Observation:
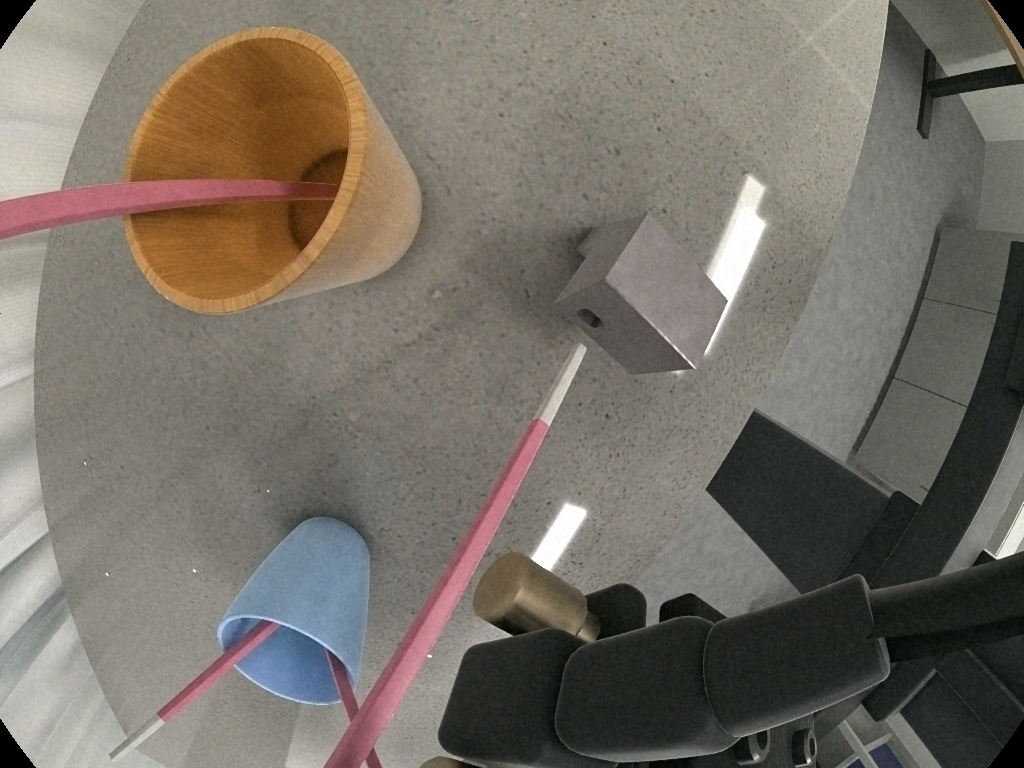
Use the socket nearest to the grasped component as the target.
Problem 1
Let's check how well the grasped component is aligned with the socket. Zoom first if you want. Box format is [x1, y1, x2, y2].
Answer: [520, 280, 630, 390]
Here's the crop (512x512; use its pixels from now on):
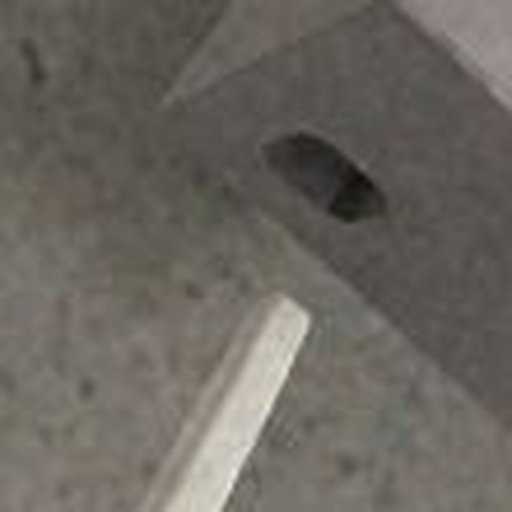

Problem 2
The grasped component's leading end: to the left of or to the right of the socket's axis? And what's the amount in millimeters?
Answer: Right, 3.2 mm

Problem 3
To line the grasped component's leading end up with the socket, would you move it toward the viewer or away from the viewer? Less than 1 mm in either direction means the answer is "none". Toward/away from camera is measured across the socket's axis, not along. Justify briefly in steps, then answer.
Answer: Leading end at [285, 307], socket at [325, 178]
Gap along the axis ≈ 11.0 mm
Pushed straight in, it lands at [346, 212]
Its miss has a component of 17.0 px away from the viewer
Scale that way ≈ 4.91 px/mm
Offset = 17.0 / 4.91 = 3.5 mm
So: Toward

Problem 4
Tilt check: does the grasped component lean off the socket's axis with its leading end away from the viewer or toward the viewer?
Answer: Away

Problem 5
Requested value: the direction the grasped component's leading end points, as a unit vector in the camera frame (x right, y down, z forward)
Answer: [0.45, -0.75, 0.48]

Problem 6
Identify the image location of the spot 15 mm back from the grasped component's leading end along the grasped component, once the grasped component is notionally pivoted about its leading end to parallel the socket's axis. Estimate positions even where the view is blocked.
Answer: [197, 442]
